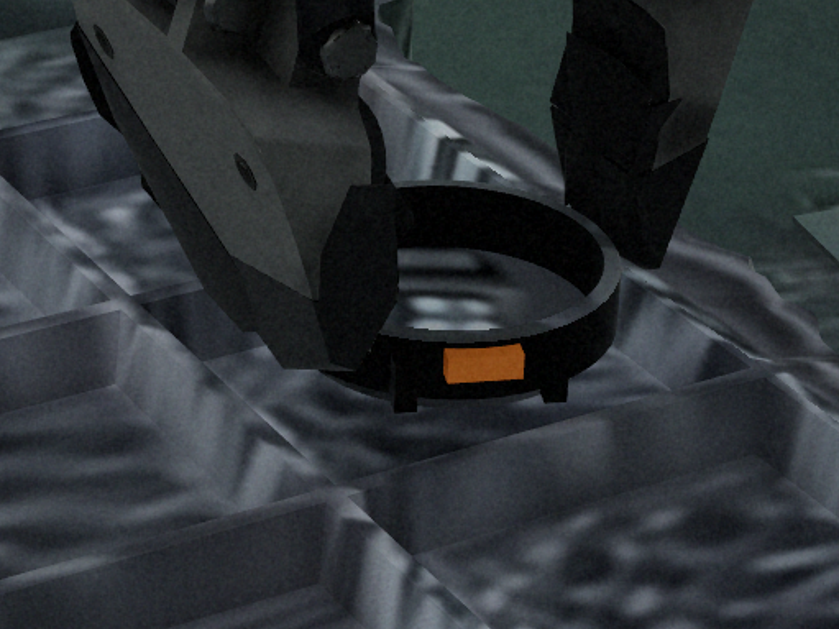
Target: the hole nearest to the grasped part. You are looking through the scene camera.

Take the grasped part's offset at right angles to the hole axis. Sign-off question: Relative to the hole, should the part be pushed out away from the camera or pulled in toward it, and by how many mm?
Out away from the camera, 6.7 mm
